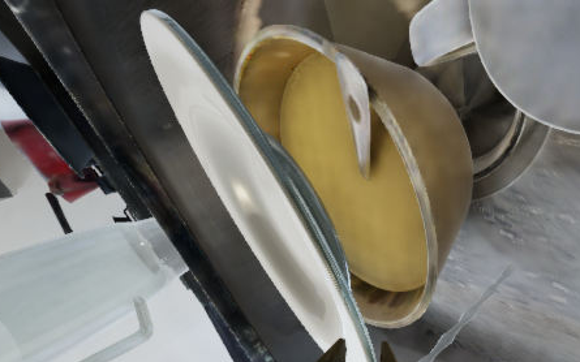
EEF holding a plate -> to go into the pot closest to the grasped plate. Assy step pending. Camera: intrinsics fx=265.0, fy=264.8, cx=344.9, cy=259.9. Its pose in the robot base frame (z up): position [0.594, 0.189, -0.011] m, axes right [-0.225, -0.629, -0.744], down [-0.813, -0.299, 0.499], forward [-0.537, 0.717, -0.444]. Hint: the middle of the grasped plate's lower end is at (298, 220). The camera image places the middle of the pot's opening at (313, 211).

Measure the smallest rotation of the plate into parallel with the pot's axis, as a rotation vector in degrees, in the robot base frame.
[6, 4, 0]
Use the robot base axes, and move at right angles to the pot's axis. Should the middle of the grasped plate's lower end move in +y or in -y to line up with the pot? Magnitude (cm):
0.23 cm +y
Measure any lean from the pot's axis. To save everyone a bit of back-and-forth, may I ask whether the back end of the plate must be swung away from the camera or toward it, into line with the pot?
Toward
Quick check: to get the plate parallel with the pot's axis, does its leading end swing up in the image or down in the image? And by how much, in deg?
1° down
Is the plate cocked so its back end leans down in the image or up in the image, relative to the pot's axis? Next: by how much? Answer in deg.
1° down
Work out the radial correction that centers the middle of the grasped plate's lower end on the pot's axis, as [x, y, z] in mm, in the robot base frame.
[-0.9, 2.3, 0.0]
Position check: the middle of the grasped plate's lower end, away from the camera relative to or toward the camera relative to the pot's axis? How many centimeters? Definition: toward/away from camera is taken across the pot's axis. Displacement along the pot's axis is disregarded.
0.25 cm toward
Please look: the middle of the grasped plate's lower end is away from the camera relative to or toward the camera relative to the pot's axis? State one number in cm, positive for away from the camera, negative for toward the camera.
-0.25
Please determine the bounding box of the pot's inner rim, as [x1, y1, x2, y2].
[239, 38, 425, 322]
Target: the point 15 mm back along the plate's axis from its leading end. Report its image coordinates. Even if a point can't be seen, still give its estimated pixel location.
(278, 230)
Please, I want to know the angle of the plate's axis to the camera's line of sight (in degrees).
75
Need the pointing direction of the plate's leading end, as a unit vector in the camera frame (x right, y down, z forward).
[0.79, -0.52, 0.33]
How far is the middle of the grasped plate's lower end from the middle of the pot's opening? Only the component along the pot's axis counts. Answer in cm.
1.44 cm
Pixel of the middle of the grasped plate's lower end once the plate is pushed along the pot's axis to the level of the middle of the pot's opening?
(315, 211)
